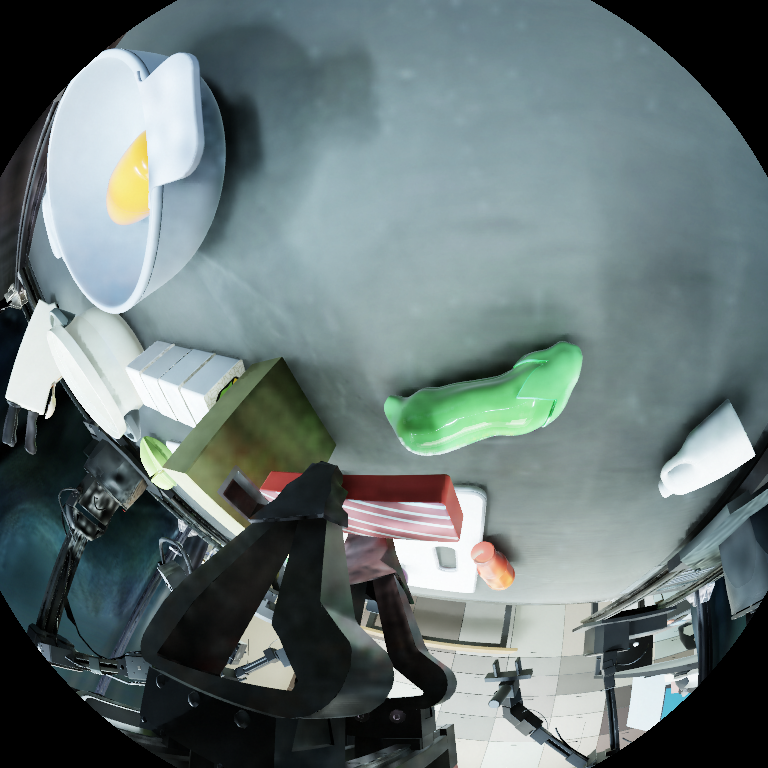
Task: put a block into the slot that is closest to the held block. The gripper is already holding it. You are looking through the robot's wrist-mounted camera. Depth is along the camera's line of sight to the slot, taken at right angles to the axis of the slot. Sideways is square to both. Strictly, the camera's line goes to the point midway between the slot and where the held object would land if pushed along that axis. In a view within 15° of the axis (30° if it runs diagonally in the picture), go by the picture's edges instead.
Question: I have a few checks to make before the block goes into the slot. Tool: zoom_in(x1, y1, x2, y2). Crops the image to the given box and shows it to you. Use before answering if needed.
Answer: zoom_in(210, 260, 600, 650)
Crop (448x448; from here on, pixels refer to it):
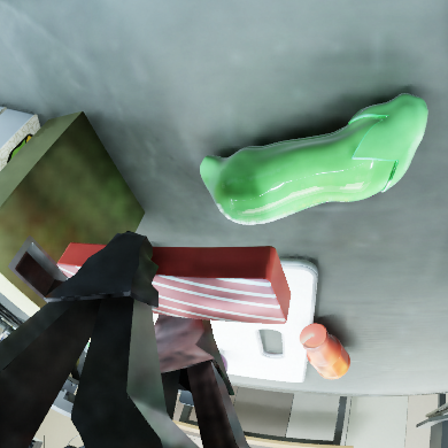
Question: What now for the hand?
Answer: Shift the block 4 mm down in the image and 4 mm toward the camera. Then slide it straight in.
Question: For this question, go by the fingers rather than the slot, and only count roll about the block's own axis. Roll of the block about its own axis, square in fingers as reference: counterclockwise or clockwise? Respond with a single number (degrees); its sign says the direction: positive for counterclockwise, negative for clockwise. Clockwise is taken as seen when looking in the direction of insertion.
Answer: -1
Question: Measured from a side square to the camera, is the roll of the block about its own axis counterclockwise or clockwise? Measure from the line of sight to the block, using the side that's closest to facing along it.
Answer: Clockwise
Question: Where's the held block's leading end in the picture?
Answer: [81, 273]
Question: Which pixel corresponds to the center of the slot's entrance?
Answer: [45, 277]
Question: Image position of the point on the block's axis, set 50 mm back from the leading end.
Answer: [196, 285]
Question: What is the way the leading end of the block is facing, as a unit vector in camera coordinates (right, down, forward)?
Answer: [-0.89, 0.13, 0.44]
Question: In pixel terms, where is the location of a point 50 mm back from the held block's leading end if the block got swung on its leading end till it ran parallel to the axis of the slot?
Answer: [198, 288]
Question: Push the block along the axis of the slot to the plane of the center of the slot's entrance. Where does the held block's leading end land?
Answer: [54, 268]
